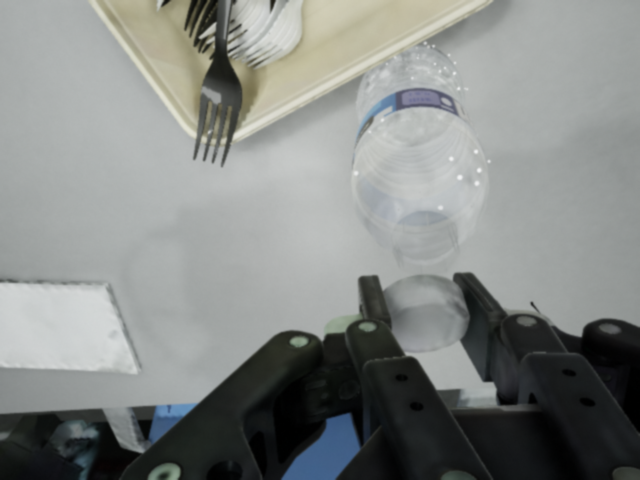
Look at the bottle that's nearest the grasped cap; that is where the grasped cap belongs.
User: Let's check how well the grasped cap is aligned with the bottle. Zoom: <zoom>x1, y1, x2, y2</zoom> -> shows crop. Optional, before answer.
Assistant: <zoom>360, 150, 550, 340</zoom>
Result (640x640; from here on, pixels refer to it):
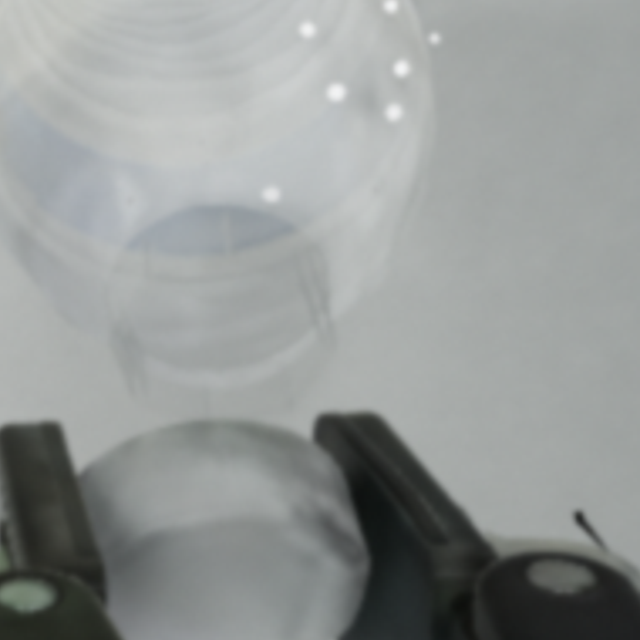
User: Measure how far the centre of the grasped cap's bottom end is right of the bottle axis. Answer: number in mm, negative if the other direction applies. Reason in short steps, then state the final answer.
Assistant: Leading end at (198, 508), bottle at (221, 345)
Gap along the axis ≈ 16.9 mm
Pushed straight on, it lands at (190, 407)
Its miss has a component of 36.8 px left
Scale that way ≈ 9.33 px/mm
Offset = 36.8 / 9.33 = 3.9 mm
Answer: -3.9
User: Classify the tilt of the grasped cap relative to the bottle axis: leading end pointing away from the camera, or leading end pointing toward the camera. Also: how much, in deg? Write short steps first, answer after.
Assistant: Leading end at (198, 508)
10 mm back along its center line: (215, 590)
If it were straight, that would be at (203, 577)
The difference has a component of 15.3 px away from the camera
At about 7.46 px/mm, that's 15.3 / 7.46 = 2.1 mm
Its rear end leans asin(2.1 / 10) = 12° that way, so its leading end points toward the camera
Answer: 12 degrees toward
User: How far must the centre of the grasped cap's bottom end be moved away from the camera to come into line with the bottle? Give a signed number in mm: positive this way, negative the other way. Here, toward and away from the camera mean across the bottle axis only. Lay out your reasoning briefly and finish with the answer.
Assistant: Leading end at (198, 508), bottle at (221, 345)
Gap along the axis ≈ 16.9 mm
Pushed straight on, it lands at (190, 407)
Its miss has a component of 59.2 px away from the camera
Scale that way ≈ 7.29 px/mm
Offset = 59.2 / 7.29 = 8.1 mm
Answer: -8.1
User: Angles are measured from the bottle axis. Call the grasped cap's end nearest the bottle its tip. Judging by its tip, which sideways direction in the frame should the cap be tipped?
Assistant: Right
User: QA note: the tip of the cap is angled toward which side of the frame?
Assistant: Left
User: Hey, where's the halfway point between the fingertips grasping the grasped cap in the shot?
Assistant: (183, 500)
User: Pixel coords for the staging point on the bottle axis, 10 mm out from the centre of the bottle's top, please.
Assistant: (228, 402)
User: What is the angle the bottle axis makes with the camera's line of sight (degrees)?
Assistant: 36
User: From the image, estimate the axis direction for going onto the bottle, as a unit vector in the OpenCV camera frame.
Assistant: [0.12, -0.56, 0.82]
